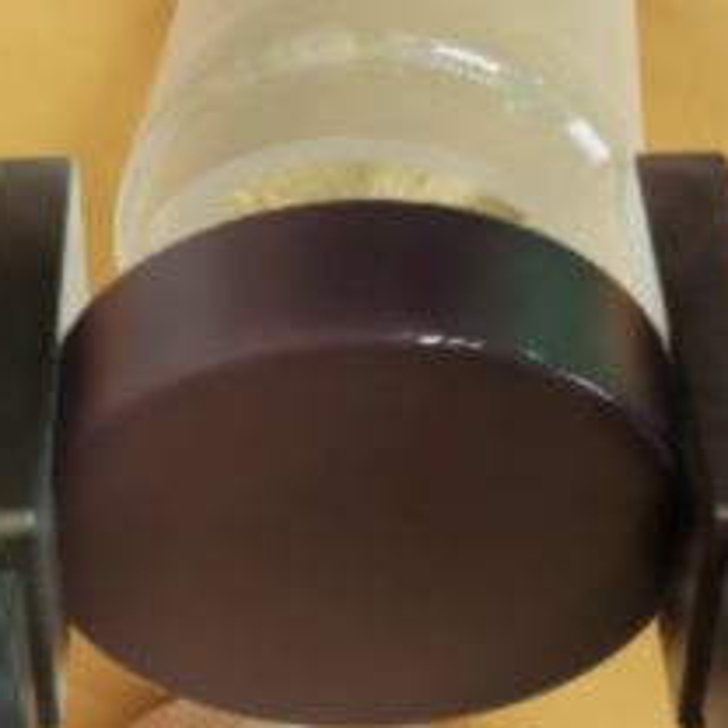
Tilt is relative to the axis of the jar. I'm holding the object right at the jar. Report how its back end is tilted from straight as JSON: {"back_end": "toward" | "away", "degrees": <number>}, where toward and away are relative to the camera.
{"back_end": "away", "degrees": 10}
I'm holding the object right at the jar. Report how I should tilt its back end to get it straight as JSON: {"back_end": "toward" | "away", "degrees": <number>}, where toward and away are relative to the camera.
{"back_end": "toward", "degrees": 10}
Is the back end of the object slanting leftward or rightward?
It slants rightward.
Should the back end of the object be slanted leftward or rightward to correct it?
It should be slanted leftward.
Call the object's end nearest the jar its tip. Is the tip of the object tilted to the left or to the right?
The tip is tilted to the left.
